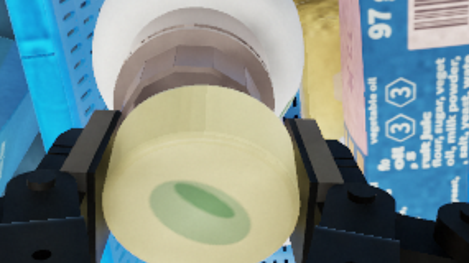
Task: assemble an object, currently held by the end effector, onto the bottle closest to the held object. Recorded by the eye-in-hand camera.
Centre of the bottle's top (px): (191, 132)
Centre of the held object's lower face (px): (203, 155)
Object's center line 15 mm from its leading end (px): (201, 203)
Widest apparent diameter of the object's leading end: 178 px
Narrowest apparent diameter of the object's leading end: 136 px
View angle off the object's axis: 41°
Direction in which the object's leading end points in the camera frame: [0.01, -0.58, 0.82]
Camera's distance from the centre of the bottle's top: 15.2 cm
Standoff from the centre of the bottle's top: 9.0 mm
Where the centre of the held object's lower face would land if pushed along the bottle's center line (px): (204, 137)

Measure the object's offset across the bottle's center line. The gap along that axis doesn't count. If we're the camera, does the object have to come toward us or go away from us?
toward us

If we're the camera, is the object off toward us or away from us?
away from us

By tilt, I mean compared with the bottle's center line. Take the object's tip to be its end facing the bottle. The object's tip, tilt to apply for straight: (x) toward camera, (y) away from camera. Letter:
y

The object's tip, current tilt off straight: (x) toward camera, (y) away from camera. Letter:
x
